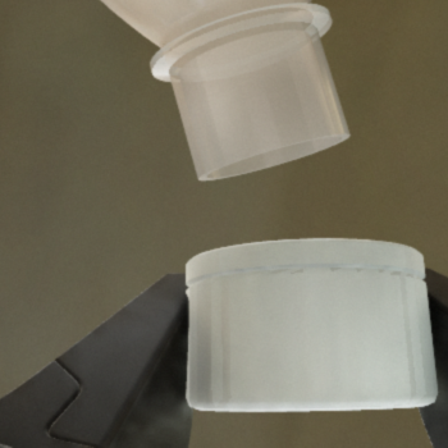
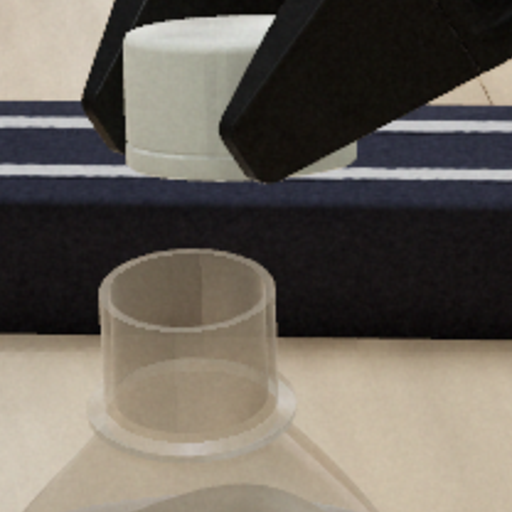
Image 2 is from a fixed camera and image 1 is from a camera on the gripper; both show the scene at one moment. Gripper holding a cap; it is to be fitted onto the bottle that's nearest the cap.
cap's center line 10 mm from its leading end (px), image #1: [306, 335]
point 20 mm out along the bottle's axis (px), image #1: [310, 283]
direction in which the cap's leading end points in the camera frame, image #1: [-0.02, -0.94, 0.33]
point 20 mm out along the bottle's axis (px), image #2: [181, 162]
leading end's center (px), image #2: [241, 162]
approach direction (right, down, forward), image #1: [-0.27, -0.95, 0.15]
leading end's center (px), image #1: [302, 260]
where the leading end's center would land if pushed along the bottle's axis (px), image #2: [245, 263]
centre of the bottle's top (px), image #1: [274, 158]

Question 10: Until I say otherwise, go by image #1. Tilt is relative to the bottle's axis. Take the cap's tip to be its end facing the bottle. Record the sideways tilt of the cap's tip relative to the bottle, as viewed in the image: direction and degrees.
Right, 13°

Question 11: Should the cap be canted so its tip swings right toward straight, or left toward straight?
Left
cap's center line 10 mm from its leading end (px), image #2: [239, 92]

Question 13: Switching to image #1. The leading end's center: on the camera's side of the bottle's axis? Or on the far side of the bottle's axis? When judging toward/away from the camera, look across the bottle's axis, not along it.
camera's side

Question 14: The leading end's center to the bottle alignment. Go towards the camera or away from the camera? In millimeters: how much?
11.1 mm away
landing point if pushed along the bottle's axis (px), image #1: [270, 150]

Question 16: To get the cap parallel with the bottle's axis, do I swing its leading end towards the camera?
yes
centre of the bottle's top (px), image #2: [186, 289]
